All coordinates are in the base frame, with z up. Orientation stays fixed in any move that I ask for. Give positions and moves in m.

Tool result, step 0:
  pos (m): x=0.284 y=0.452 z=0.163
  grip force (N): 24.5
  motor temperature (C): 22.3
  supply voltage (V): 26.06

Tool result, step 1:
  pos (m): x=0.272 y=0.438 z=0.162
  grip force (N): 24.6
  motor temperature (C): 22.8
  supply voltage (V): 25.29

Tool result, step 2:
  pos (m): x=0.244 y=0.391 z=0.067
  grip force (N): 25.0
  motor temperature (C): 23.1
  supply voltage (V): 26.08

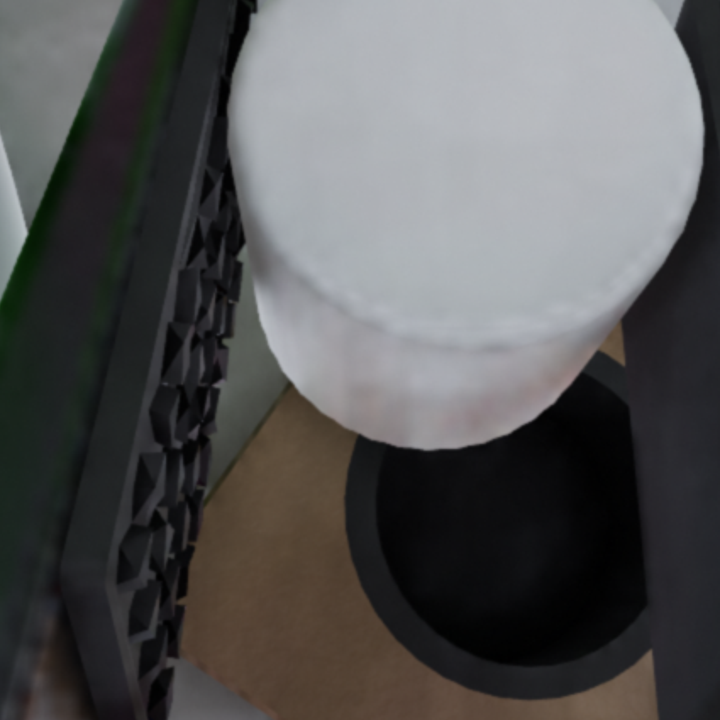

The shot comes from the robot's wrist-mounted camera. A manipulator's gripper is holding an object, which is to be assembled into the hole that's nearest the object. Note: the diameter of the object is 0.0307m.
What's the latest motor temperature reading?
23.1 C

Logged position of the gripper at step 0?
x=0.284 y=0.452 z=0.163

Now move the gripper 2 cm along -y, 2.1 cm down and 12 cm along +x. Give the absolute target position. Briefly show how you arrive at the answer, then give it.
Now at x=0.244 y=0.391 z=0.067
Move by x=0.120 y=-0.020 z=-0.021
x: 0.244 + 0.120 = 0.364
y: 0.391 - 0.020 = 0.371
z: 0.067 - 0.021 = 0.046
Answer: x=0.364 y=0.371 z=0.046
